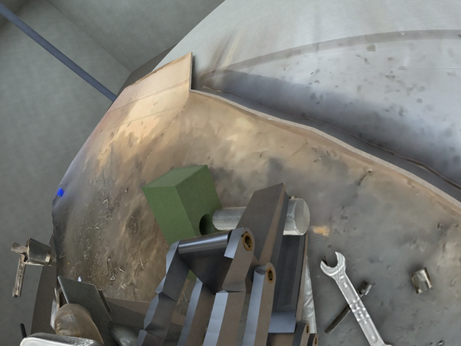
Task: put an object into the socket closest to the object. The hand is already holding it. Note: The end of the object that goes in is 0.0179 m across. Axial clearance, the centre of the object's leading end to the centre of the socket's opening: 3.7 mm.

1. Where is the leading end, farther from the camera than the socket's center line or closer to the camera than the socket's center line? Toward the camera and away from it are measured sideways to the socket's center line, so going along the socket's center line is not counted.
Farther
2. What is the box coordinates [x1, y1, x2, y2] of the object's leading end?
[211, 208, 227, 230]
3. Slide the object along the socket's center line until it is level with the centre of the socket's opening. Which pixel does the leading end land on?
(216, 219)
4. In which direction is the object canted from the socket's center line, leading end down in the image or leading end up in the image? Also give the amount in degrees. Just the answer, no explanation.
Down, 3 deg
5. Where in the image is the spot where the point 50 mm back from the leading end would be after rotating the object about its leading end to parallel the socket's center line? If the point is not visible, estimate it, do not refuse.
(275, 222)
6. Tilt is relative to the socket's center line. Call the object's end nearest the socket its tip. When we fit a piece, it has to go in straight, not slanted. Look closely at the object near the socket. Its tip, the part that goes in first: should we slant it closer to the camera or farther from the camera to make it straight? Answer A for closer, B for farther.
A
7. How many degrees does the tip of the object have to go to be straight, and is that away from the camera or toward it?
10°, toward the camera
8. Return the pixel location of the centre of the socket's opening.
(207, 225)
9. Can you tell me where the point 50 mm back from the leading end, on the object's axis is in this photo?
(269, 217)
